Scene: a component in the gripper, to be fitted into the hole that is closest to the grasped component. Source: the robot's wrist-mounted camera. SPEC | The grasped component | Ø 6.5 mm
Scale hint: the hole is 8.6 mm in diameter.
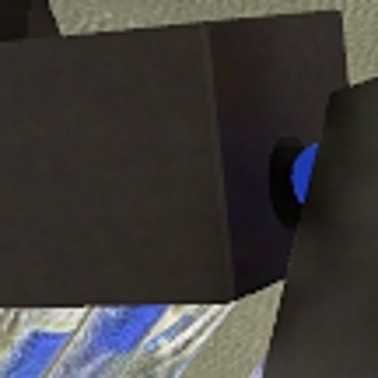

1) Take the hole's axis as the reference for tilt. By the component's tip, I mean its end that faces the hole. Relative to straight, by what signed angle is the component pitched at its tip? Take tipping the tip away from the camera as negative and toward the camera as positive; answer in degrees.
-16°

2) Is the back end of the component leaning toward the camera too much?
Yes

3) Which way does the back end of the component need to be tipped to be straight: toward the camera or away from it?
The back end needs to be tipped away from the camera.

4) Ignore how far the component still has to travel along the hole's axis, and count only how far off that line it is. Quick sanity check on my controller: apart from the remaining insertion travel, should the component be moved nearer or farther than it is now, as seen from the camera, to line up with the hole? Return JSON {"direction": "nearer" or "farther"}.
{"direction": "farther"}
